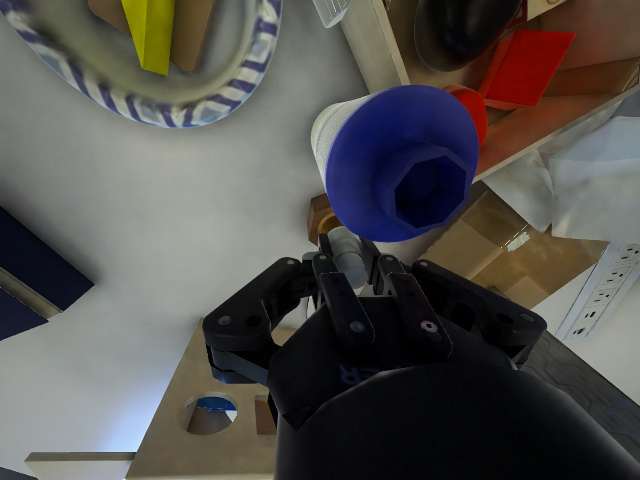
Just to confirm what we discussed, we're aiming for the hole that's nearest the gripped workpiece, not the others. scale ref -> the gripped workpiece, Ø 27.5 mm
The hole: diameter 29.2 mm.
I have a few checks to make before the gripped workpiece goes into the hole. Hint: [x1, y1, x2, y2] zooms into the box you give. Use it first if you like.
[290, 200, 400, 310]
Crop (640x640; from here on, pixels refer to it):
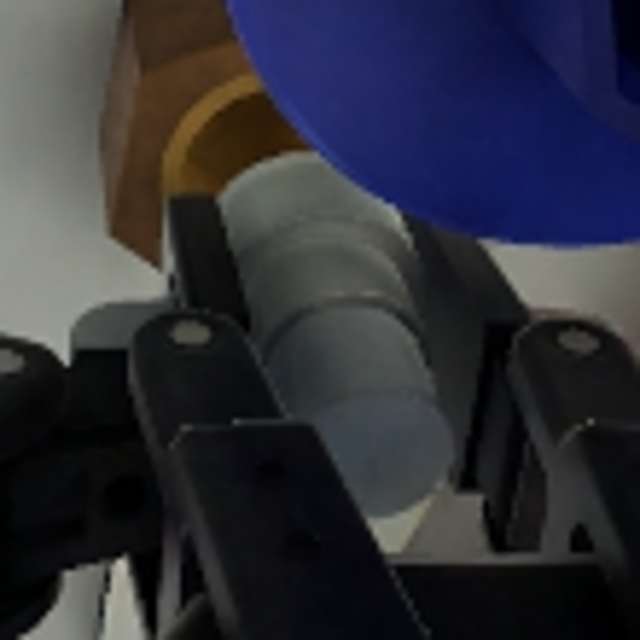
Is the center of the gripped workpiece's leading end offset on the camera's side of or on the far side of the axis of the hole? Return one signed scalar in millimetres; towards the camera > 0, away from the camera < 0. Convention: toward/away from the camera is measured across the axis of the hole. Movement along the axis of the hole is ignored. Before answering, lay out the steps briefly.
Leading end at (299,245), hole at (276,178)
Gap along the axis ≈ 20.8 mm
Pushed straight in, it lands at (274,176)
Its miss has a component of 3.0 px towards the camera
Scale that way ≈ 5.91 px/mm
Offset = 3.0 / 5.91 = 0.5 mm
So: 0.5
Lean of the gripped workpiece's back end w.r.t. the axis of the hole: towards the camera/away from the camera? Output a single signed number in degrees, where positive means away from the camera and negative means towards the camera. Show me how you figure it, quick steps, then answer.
If it were straight, the gripped workpiece would be seen about 31° from end-on
It's seen about 29° from end-on
Its back end leans 31 - 29 = 2° towards the camera, so its leading end points away from the camera
So: -2
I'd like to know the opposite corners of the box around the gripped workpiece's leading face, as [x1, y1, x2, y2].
[198, 151, 400, 332]
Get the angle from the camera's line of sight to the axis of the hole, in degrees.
28
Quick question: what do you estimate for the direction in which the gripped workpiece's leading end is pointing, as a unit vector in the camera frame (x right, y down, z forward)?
[-0.07, -0.45, 0.89]
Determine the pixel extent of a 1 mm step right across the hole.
6.7
